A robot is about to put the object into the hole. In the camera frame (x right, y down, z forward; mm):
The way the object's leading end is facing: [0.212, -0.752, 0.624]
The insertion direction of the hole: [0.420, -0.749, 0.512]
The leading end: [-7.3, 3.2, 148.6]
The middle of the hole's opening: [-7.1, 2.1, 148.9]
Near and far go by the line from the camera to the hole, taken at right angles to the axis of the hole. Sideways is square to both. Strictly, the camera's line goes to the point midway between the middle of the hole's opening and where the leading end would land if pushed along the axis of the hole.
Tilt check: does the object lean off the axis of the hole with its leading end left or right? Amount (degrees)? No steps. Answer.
10 deg left

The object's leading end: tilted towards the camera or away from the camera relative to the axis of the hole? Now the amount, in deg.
9 deg away

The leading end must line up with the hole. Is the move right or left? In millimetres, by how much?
0 mm
